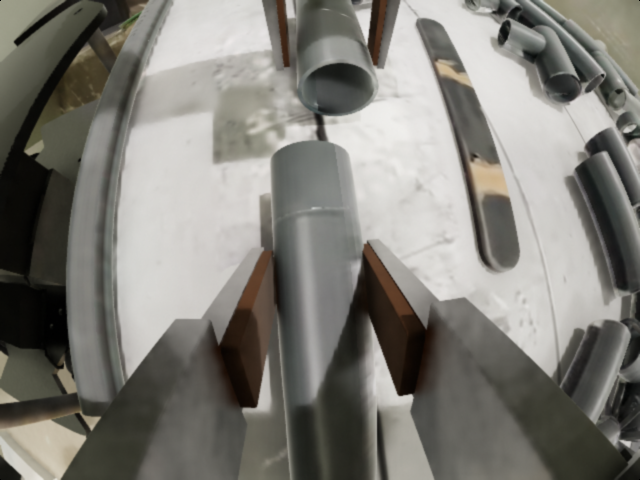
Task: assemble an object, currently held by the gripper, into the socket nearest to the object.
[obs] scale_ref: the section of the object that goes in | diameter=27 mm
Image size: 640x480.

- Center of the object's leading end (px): (310, 163)
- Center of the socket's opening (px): (338, 89)
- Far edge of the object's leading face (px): (314, 180)
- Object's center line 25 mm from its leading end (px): (314, 234)
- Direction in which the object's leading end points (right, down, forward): [-0.07, -0.97, 0.25]
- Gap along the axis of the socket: 35 mm
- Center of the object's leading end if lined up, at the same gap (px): (347, 161)
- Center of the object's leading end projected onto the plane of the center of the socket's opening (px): (306, 90)
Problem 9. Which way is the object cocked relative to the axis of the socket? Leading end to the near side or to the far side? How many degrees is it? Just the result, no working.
Near side, 1°
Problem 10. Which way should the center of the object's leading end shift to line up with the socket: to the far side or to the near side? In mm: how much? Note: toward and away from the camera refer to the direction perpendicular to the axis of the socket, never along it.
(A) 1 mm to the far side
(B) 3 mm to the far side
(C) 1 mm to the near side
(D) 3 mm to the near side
A
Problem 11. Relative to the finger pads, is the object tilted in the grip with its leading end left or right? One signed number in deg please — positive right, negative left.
0
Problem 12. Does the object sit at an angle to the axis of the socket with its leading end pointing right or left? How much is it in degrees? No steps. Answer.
0°
